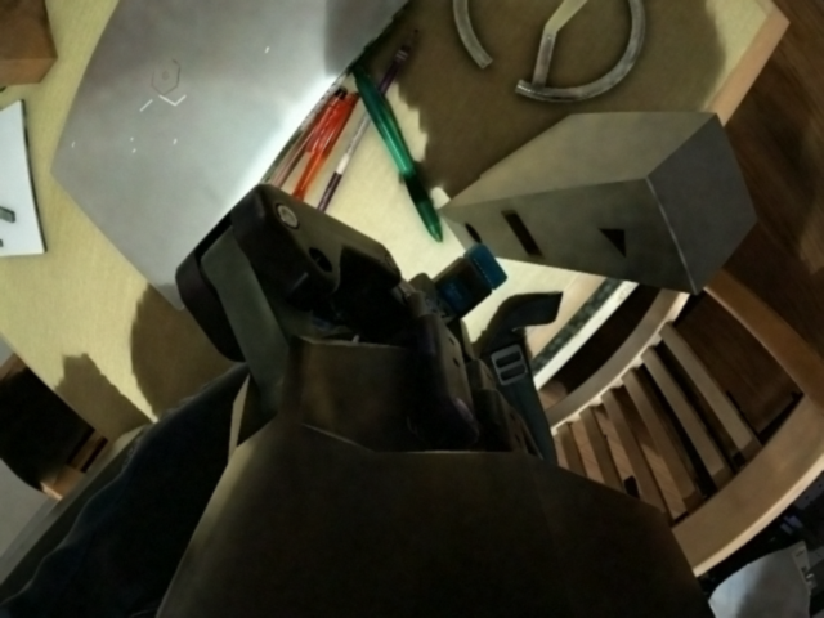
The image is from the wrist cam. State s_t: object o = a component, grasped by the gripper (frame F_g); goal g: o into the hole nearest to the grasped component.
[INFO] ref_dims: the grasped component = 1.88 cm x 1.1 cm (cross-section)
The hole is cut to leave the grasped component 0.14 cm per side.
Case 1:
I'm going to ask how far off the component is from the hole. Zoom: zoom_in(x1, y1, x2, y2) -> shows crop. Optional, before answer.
zoom_in(390, 180, 560, 350)
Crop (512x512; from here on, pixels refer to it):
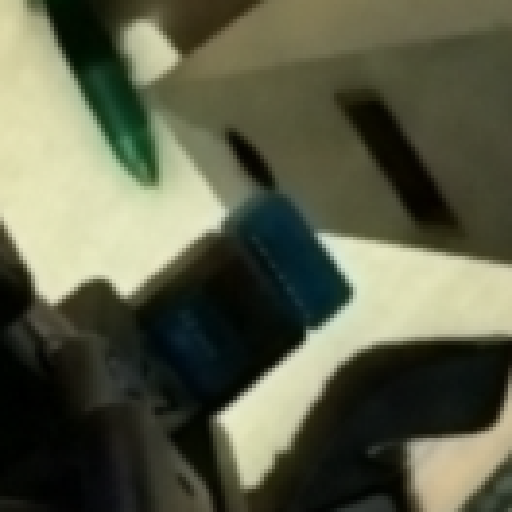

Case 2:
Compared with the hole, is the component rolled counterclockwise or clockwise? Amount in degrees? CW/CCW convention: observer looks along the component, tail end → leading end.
Counterclockwise, 0.8 deg

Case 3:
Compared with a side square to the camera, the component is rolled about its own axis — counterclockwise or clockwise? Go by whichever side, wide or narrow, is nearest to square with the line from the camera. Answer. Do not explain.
Clockwise
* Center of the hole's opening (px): (399,164)
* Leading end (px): (310,240)
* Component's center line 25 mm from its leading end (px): (174,353)
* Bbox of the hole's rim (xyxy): [340, 100, 460, 228]
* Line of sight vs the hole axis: 69.0 deg
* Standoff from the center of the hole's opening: 17.7 mm
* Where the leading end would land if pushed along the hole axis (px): (402,167)
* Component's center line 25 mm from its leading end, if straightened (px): (171,350)
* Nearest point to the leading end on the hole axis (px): (307,237)
